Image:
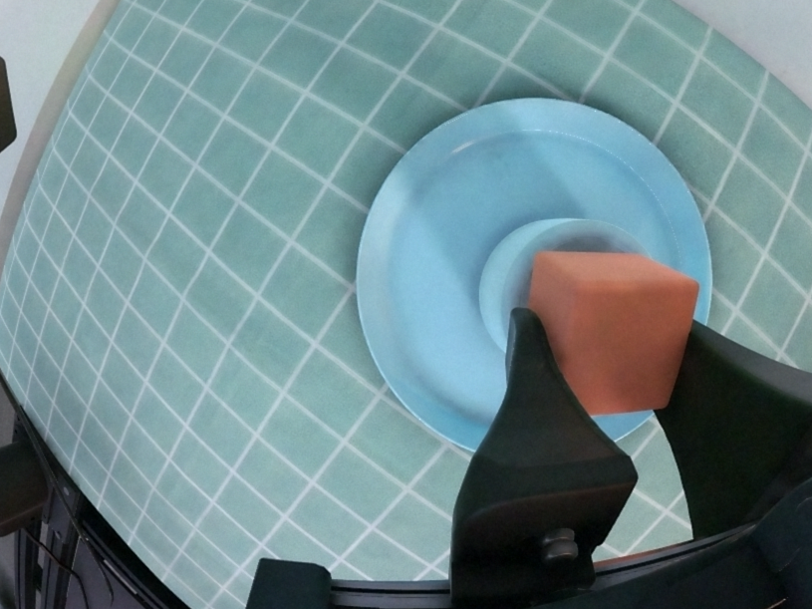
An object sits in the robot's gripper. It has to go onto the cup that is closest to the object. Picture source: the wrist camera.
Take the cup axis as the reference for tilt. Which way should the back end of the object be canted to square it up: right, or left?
It should be canted left.

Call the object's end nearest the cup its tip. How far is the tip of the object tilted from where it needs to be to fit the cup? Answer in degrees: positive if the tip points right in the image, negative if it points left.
-9°

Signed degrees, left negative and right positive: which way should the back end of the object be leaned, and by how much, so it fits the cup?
-9°

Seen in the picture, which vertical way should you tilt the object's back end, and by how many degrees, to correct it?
Up, 14°

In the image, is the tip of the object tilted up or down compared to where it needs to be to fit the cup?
up

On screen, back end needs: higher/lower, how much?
Higher, 14°

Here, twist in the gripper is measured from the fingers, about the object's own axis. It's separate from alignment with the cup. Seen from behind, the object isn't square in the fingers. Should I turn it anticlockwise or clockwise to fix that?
anticlockwise

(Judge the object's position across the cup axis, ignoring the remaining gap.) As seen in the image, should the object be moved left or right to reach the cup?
Right

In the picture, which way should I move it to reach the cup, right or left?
right
